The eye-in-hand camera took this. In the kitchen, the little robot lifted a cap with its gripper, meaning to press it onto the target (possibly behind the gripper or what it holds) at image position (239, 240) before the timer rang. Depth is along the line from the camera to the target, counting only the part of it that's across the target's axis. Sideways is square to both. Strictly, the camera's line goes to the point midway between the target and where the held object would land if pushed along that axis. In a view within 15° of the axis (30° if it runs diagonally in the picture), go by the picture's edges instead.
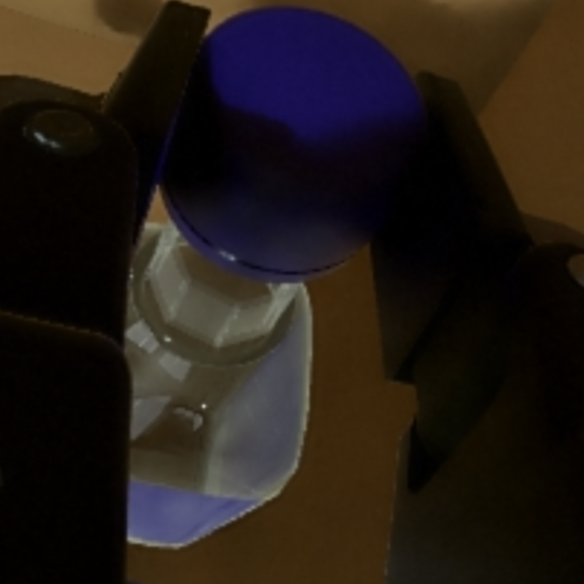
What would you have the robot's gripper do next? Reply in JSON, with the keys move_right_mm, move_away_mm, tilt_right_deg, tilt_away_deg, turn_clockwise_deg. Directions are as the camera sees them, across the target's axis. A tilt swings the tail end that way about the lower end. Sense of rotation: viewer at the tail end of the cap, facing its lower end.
{"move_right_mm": 0.1, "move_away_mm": 5.6, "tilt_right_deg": -1, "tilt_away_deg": 6, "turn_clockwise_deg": 0}

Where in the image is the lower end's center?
(271, 177)

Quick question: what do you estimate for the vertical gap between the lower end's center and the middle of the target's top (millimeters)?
25 mm

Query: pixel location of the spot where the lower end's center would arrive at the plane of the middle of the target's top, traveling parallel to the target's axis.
(226, 265)

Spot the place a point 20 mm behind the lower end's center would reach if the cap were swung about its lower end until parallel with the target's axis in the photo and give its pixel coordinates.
(321, 76)

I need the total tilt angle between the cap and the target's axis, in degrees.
6°
